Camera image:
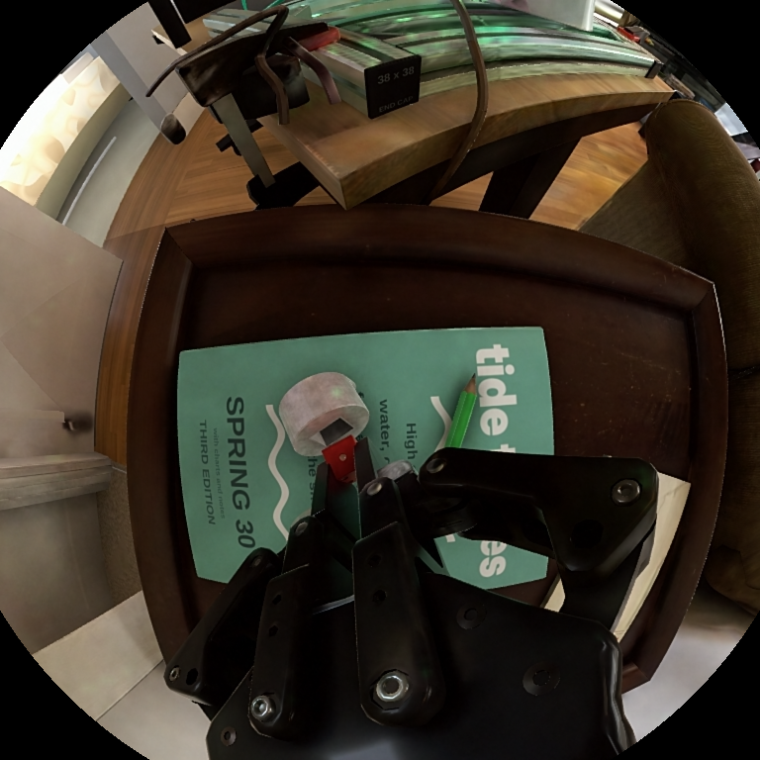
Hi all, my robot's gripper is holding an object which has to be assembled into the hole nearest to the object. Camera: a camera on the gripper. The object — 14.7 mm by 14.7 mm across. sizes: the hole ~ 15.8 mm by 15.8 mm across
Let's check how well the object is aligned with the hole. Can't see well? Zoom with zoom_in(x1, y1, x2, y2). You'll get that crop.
zoom_in(270, 400, 380, 510)
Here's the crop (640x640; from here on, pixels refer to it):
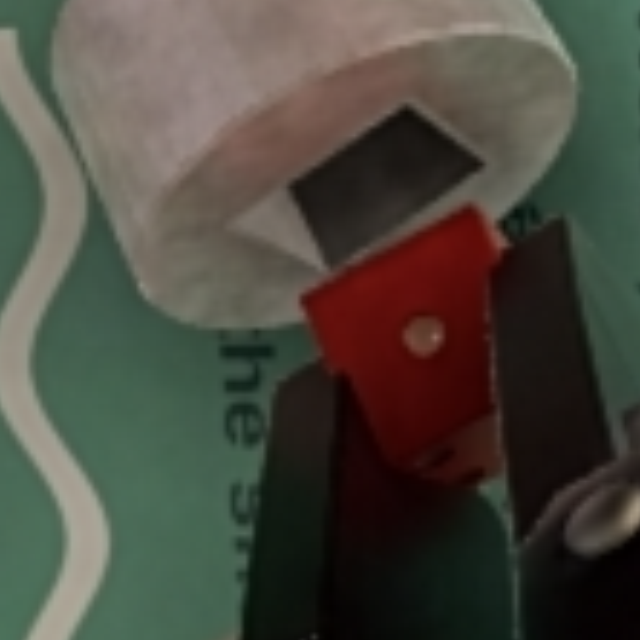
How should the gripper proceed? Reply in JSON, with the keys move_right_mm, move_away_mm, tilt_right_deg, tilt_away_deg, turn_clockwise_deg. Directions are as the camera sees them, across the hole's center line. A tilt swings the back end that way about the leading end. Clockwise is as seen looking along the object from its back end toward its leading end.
{"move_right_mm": -0.3, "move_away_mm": -2.1, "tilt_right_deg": 3, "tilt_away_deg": 0, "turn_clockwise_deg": -6}
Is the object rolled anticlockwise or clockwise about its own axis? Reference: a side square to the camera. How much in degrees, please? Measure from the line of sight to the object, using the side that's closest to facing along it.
Anticlockwise, 10°
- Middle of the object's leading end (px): (415, 277)
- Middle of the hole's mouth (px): (365, 193)
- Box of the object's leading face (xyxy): [294, 198, 527, 347]
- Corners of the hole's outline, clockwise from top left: (233, 223), (406, 102), (487, 165), (329, 273)
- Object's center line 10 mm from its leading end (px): (469, 390)
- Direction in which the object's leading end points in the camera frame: [-0.44, -0.73, 0.53]
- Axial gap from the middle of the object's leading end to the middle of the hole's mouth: 7.2 mm
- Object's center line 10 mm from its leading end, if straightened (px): (476, 386)
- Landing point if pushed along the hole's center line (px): (375, 202)
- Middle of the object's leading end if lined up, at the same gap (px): (406, 269)
